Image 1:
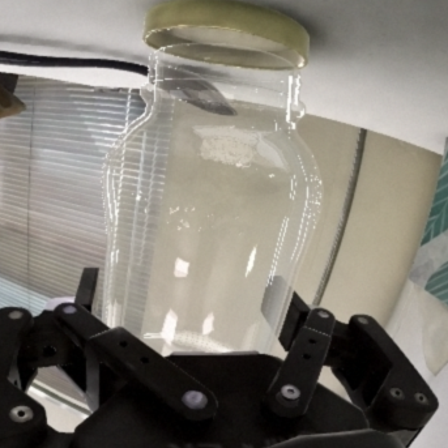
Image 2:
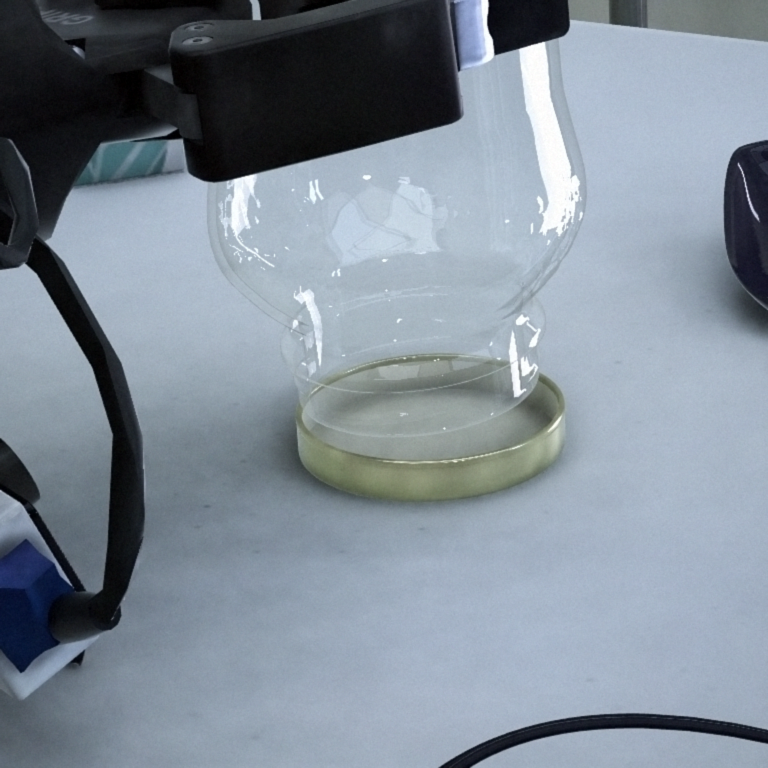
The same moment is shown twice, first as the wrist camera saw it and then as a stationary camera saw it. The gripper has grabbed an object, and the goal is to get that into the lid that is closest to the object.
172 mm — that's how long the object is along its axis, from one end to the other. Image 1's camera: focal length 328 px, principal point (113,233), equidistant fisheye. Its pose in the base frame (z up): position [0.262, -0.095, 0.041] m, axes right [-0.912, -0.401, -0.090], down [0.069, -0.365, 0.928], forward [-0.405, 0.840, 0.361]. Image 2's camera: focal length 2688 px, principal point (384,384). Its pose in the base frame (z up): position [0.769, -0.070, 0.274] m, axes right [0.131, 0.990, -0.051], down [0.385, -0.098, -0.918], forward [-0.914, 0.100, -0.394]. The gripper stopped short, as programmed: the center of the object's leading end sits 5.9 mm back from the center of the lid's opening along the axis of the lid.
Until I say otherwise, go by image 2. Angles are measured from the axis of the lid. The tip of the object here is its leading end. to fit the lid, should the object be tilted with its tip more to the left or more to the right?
left
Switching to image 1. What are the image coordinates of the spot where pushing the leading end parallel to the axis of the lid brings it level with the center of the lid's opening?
(226,49)
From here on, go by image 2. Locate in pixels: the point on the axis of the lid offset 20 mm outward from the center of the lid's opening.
(426,329)
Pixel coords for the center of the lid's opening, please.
(429,405)
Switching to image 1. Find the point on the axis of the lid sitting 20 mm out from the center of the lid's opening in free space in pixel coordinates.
(220,99)
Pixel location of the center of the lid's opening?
(225,51)
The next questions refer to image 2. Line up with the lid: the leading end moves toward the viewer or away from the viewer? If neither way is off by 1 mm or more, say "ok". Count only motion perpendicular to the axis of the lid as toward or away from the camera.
away
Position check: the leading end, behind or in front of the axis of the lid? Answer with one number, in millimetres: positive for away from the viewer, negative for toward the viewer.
-2.0
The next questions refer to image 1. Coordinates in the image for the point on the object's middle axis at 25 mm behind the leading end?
(220,126)
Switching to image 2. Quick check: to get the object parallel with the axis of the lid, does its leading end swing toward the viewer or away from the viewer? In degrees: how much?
1° toward
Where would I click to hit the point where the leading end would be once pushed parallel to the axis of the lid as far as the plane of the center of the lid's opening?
(420,409)
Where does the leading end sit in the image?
(419,387)
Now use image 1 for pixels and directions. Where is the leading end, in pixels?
(225,64)
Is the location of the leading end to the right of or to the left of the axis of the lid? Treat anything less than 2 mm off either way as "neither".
neither
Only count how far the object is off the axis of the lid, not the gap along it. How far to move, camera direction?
3.1 mm away from the camera.
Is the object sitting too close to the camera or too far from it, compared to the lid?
Too close
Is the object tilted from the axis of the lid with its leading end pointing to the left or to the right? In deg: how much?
2° left
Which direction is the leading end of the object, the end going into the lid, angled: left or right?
left
